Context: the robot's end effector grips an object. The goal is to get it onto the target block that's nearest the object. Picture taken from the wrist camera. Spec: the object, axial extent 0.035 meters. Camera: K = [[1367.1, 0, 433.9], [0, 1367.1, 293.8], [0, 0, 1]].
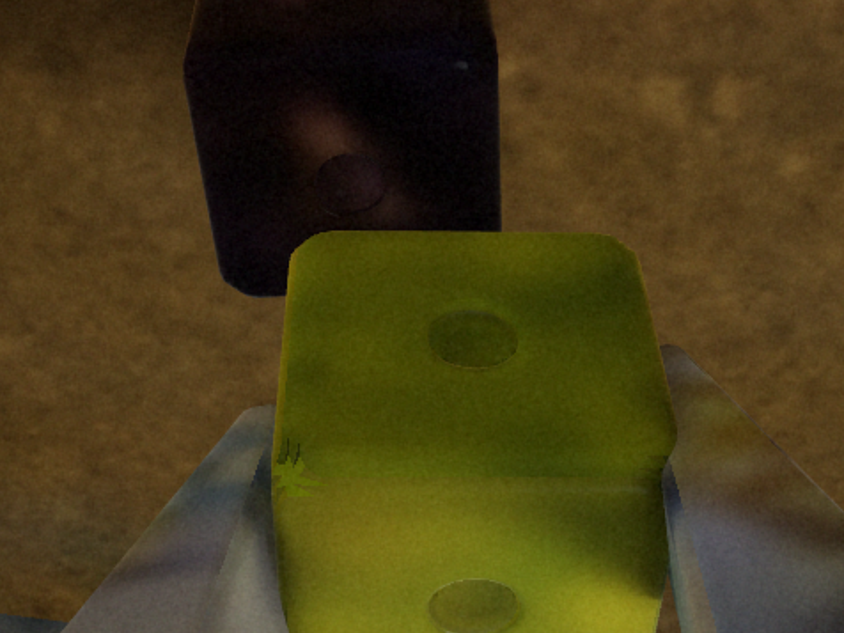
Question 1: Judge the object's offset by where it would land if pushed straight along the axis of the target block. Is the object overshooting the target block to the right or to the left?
right
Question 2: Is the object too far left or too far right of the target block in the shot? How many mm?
Right, 12 mm
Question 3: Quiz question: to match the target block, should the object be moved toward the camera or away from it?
Toward it
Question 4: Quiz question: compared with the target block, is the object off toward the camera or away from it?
Away from it
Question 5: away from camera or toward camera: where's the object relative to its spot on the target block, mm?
away from camera, 8 mm
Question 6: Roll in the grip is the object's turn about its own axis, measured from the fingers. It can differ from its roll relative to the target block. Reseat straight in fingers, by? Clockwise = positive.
-12°
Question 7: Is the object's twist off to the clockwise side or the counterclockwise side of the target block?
clockwise
